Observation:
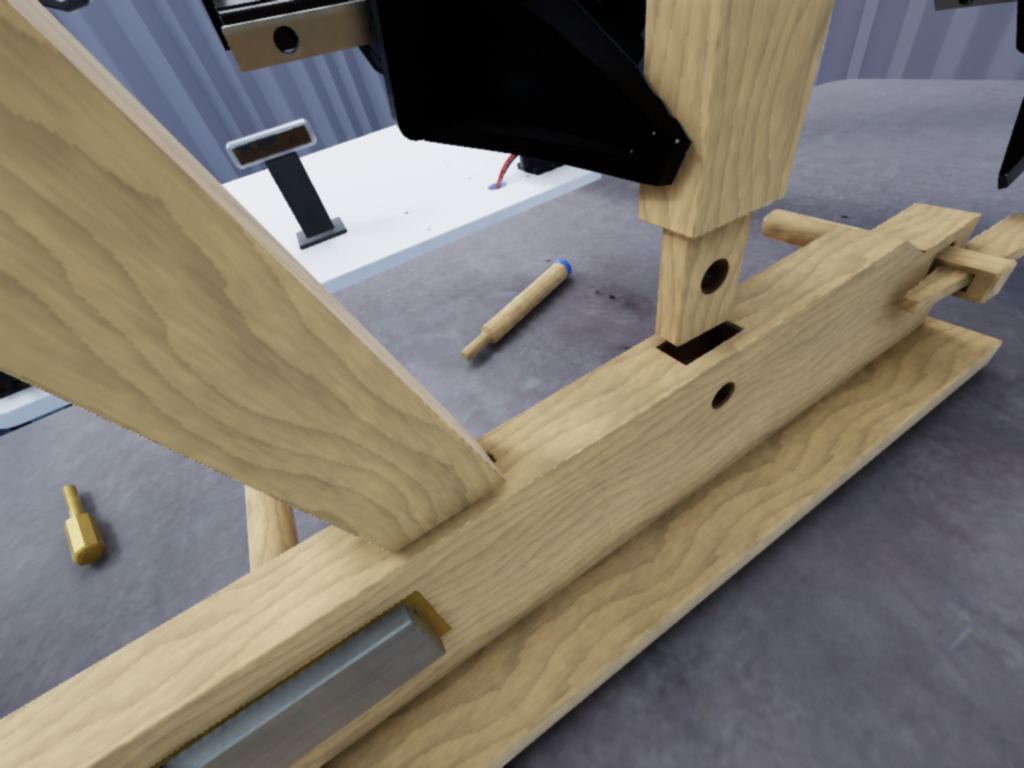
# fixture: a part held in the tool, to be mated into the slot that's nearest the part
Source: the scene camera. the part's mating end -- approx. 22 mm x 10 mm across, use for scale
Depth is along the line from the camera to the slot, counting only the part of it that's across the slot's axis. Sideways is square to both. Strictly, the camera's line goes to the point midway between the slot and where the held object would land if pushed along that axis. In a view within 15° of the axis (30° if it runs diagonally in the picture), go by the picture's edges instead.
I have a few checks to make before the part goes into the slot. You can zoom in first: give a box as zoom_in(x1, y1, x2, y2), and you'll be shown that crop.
zoom_in(470, 0, 980, 510)
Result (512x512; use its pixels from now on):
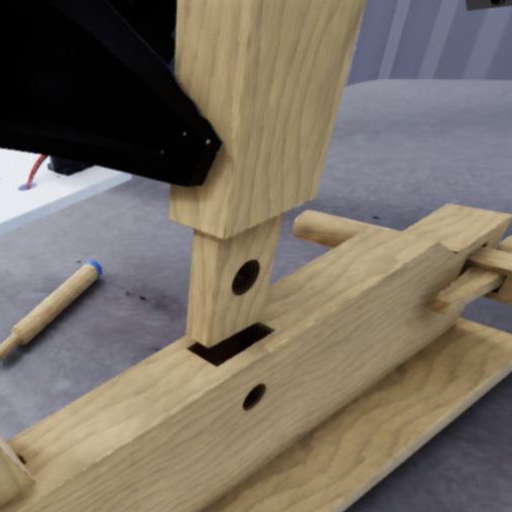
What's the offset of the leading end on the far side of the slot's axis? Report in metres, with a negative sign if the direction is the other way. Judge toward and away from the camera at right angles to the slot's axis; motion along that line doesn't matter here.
0.0020
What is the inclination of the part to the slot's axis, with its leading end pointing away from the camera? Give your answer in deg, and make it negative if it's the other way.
-1
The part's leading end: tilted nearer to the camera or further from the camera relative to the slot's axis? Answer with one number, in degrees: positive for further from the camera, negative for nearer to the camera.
-1
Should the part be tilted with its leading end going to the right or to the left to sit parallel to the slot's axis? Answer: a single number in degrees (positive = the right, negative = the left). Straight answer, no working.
2
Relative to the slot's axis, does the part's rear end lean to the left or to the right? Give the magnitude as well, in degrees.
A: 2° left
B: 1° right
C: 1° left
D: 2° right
D
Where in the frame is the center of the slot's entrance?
(230, 339)
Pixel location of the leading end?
(222, 328)
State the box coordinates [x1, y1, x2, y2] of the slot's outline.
[187, 315, 274, 365]
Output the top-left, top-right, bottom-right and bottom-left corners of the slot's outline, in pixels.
(187, 348), (242, 315), (274, 329), (217, 365)
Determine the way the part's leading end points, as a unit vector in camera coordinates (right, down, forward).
[0.16, 0.73, 0.66]
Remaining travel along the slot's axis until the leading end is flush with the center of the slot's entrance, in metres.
0.0023 m
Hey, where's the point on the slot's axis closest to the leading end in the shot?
(231, 332)
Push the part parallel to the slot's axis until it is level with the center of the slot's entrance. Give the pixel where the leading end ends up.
(222, 334)
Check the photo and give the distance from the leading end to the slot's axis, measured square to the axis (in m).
0.0032 m
